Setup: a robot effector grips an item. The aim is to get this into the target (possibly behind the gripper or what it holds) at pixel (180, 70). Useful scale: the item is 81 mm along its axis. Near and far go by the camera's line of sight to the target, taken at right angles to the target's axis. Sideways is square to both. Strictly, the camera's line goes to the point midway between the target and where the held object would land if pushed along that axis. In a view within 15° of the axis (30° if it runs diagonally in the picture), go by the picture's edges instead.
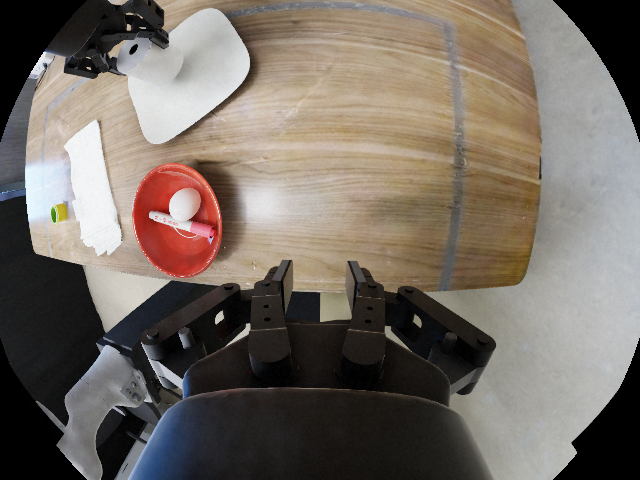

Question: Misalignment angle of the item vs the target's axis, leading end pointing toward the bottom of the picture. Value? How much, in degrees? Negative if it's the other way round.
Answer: -1
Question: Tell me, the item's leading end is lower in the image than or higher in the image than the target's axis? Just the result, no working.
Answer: Lower
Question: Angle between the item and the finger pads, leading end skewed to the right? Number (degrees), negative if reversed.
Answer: 0
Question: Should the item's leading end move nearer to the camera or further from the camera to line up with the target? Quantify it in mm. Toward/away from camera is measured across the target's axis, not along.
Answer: Unclear from this view: somewhere between 23.0 mm nearer and 11.0 mm nearer. A closer look or another angle would help.
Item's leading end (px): [165, 66]
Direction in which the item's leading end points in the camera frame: [0.01, -0.29, 0.96]
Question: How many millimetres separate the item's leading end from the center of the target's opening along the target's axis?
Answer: Hard to tell at this size: roughly 0 to 24 mm. A closer look would settle it.
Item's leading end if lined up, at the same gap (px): [174, 66]
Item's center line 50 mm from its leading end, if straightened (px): [147, 55]
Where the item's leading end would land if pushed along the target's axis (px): [171, 70]
